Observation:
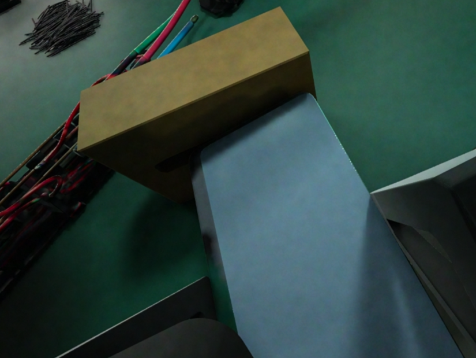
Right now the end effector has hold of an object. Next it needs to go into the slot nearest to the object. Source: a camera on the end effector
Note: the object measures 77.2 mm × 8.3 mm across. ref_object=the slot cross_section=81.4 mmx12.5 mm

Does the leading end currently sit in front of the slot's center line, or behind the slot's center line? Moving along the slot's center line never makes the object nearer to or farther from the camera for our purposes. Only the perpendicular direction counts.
In front

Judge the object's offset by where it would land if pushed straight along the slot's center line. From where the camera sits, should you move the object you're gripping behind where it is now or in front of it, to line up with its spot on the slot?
Behind

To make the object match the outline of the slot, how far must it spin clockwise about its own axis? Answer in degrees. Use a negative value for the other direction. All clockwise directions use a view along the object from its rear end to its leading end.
+8

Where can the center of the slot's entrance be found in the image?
(223, 141)

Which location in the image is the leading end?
(247, 123)

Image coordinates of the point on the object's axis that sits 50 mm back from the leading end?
(276, 204)

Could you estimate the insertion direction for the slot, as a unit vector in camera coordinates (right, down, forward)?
[-0.36, -0.78, 0.51]

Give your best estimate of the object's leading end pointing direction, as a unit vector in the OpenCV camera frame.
[-0.35, -0.77, 0.53]

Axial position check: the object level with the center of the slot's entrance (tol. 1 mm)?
Yes

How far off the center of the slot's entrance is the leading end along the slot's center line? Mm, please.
0.5 mm

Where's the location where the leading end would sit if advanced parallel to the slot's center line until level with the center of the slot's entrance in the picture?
(247, 122)

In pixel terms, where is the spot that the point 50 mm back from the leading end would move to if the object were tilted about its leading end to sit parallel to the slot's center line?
(277, 204)
